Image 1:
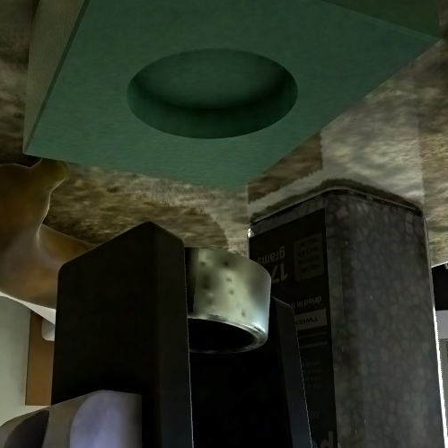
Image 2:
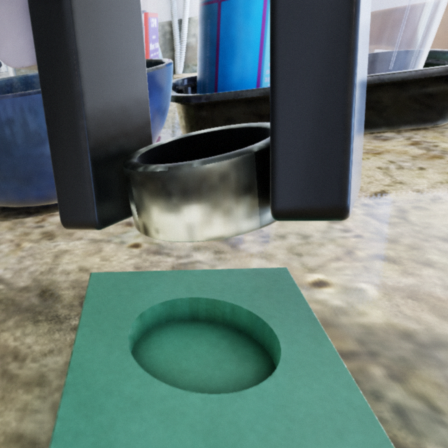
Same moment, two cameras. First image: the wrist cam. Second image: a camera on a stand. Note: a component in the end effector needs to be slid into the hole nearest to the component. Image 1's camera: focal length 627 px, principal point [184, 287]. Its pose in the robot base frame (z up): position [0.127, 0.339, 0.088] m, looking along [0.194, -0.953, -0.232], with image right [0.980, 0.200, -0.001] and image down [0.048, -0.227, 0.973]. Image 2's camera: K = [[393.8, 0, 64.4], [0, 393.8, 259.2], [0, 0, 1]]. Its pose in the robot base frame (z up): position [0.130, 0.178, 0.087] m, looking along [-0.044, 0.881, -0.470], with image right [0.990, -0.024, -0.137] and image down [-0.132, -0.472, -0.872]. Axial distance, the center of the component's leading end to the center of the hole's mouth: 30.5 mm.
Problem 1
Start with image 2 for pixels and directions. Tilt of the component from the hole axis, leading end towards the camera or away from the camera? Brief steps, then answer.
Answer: If it were straight, the component would be seen about 67° from end-on
It's seen about 70° from end-on
Its back end leans 70 - 67 = 3° away from the camera, so its leading end points towards the camera
So: towards
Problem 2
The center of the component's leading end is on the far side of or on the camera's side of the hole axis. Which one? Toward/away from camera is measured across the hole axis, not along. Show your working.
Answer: Image 2: leading end at [208, 211], hole at [200, 338]
Image 1: leading end at [201, 274], hole at [211, 99]
Let g be the gap along the axis, d the offset away from image 2's camera, and s the offset to the right in image 2
s ≈ 0.7 mm
In image 2 it looks 20.2 mm out along the axis: 0.77 g + 0.64 d = 20.2
In image 1 it looks 28.6 mm out along the axis: 0.87 g - 0.42 d + 0.28 s = 28.6
Solving: g = 30.3 mm, d = -4.9 mm
So: camera's side
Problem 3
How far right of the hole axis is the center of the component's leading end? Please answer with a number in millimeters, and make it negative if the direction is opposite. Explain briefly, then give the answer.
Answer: Leading end at [208, 211], hole at [200, 338]
Gap along the axis ≈ 30.5 mm
Pushed straight in, it lands at [203, 354]
Its miss has a component of 3.8 px right
Scale that way ≈ 5.23 px/mm
Offset = 3.8 / 5.23 = 0.7 mm
So: 0.7
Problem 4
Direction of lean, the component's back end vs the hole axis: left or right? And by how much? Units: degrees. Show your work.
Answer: Leading end at [208, 211]
10 mm back along its center line: [200, 150]
If it were straight, that would be at [210, 149]
The difference has a component of 10.0 px left
At about 7.05 px/mm, that's 10.0 / 7.05 = 1.4 mm
Its back end leans asin(1.4 / 10) = 8° that way, so its leading end points right
So: left, 8°
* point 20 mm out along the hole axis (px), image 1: [212, 207]
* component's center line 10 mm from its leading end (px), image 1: [195, 330]
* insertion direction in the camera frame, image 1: [0.00, -0.97, 0.23]
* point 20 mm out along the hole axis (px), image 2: [202, 253]
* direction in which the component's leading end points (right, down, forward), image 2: [0.26, 0.89, 0.39]
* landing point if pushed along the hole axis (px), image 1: [200, 112]
